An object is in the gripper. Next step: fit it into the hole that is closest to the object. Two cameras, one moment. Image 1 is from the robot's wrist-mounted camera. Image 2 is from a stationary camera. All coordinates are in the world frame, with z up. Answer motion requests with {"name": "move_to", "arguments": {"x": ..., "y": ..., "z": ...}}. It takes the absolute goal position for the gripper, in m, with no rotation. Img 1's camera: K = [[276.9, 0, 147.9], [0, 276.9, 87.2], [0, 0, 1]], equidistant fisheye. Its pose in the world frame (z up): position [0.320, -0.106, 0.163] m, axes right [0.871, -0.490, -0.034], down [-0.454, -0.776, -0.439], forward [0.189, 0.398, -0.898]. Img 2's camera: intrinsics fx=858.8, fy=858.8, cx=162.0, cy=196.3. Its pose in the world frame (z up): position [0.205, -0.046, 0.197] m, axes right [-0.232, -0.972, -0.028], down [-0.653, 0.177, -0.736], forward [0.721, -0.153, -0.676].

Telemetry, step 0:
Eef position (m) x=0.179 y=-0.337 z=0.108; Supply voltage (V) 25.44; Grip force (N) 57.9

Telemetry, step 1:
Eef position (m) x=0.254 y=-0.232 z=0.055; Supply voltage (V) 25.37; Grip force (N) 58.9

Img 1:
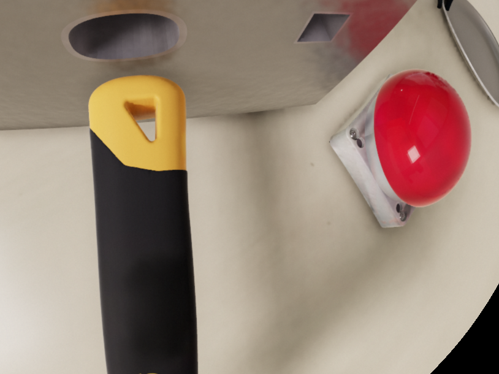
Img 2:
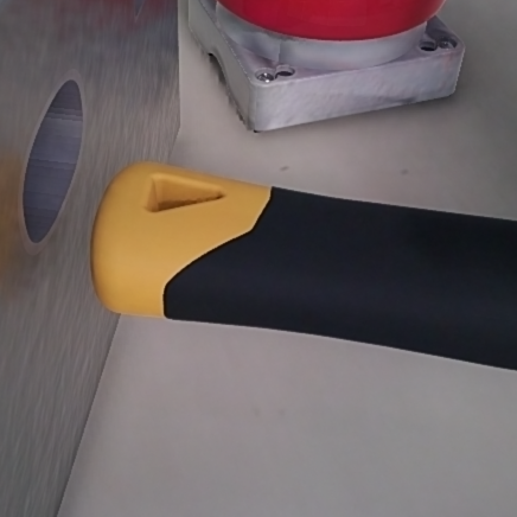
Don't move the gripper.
{"name": "move_to", "arguments": {"x": 0.254, "y": -0.232, "z": 0.055}}
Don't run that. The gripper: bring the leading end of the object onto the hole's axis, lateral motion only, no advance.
{"name": "move_to", "arguments": {"x": 0.252, "y": -0.231, "z": 0.076}}
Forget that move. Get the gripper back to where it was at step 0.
{"name": "move_to", "arguments": {"x": 0.179, "y": -0.337, "z": 0.108}}
